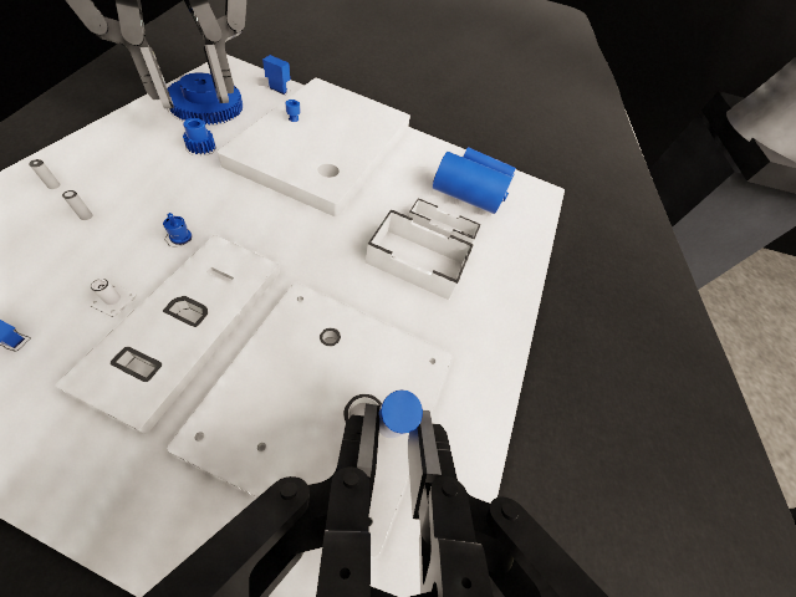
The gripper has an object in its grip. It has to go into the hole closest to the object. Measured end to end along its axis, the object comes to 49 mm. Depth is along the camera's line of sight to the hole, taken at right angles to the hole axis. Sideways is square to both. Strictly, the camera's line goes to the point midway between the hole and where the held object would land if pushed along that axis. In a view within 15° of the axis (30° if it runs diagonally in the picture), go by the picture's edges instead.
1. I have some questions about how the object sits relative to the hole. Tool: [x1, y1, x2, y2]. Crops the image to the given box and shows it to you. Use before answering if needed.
[320, 340, 470, 490]
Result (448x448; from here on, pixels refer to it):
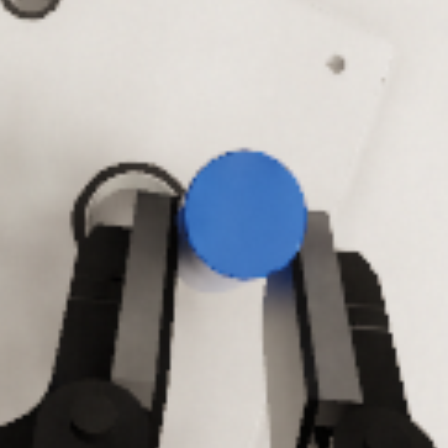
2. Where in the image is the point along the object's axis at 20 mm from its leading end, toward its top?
(224, 233)
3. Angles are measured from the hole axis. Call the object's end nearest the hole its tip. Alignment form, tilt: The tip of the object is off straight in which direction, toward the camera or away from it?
The tip is off straight by 10° away from the camera.
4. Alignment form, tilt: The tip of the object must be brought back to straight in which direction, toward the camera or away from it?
The tip must be brought back 10° toward the camera.
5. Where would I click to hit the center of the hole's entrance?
(134, 220)
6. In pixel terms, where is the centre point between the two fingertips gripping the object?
(223, 283)
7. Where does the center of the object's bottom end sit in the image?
(213, 243)
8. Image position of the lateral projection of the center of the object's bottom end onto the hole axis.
(139, 204)
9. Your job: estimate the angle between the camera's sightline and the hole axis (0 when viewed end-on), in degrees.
16
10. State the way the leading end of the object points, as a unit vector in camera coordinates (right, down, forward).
[-0.10, 0.40, 0.91]
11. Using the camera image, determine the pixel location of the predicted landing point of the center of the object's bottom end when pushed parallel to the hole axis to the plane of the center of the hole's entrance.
(204, 257)
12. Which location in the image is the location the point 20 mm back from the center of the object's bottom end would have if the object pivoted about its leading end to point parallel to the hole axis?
(231, 210)
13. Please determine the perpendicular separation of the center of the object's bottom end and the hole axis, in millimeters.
14.1
